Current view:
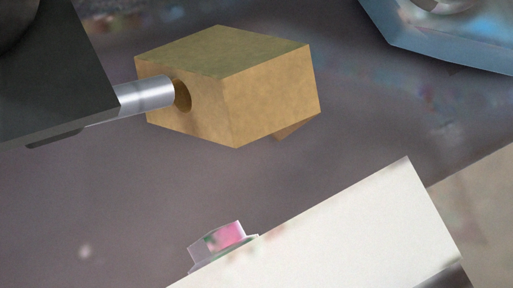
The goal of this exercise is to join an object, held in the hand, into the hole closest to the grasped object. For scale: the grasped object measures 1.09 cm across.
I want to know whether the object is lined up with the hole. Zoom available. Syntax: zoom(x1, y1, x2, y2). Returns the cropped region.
zoom(100, 30, 220, 150)
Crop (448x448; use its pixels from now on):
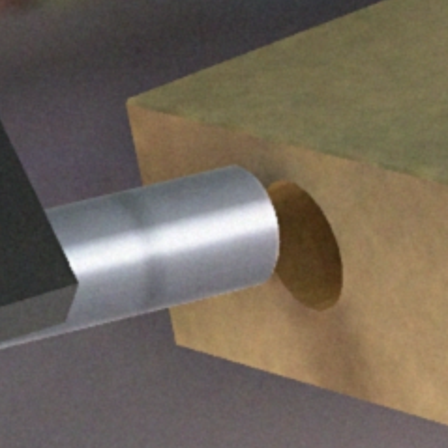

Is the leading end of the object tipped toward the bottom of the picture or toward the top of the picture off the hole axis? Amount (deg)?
Down, 7°

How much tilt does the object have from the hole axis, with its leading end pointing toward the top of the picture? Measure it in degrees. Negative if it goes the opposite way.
-7

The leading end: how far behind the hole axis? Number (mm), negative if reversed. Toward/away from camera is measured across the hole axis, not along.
1.9

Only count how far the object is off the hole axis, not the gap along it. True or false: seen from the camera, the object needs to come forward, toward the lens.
True
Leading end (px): [251, 223]
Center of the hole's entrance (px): [301, 245]
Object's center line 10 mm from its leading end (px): [153, 247]
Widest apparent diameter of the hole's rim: 138 px
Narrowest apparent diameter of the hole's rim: 69 px
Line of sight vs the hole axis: 60°
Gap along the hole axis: 2.7 mm
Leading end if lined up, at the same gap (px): [276, 255]
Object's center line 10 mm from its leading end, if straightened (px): [159, 260]
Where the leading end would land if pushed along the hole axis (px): [276, 213]
